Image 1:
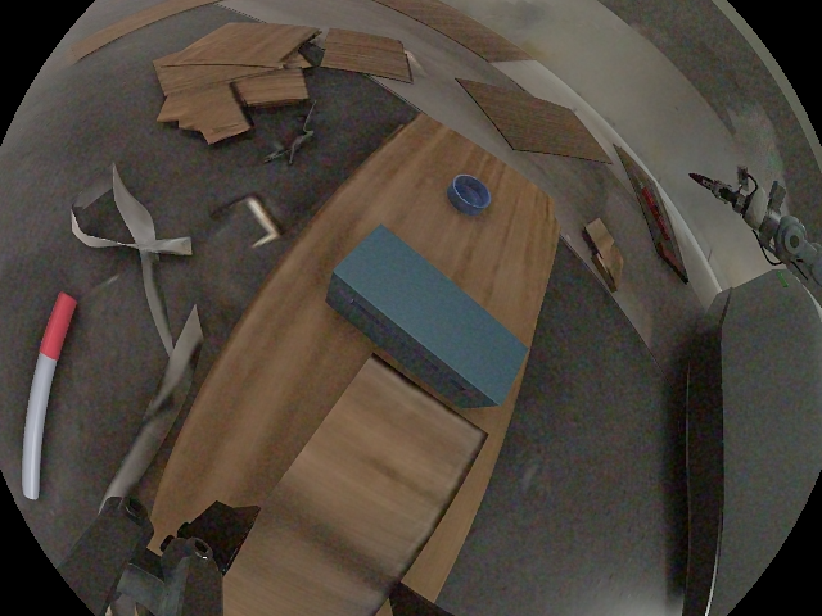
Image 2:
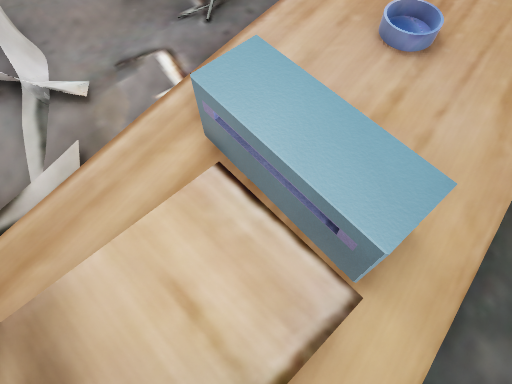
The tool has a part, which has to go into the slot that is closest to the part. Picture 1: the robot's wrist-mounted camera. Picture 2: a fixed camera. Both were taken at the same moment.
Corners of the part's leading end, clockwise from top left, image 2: (219, 161), (364, 297), (361, 300), (220, 166)
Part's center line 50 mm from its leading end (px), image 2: (147, 342)
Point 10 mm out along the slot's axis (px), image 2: (248, 184)
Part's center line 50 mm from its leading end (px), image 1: (367, 498)
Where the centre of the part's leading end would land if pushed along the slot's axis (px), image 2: (311, 198)
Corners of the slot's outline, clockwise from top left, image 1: (352, 299), (466, 390), (461, 391), (350, 303)
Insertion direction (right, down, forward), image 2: [0.75, -0.59, 0.30]
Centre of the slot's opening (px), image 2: (269, 168)
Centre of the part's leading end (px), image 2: (282, 223)
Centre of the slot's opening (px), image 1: (409, 347)
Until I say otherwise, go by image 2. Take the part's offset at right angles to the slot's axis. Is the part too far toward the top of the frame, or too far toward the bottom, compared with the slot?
Too far toward the bottom
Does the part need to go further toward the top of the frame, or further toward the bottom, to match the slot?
Further toward the top
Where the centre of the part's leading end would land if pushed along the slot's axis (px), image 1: (447, 372)
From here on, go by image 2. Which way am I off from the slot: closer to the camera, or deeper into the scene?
Closer to the camera.
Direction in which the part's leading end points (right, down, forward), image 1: [0.52, -0.71, 0.48]
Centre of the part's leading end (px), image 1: (432, 396)
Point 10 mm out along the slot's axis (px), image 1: (396, 365)
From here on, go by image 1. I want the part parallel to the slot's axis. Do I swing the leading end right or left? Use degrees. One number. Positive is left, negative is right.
-1.1
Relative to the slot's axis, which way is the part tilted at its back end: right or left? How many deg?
Right, 1.1°
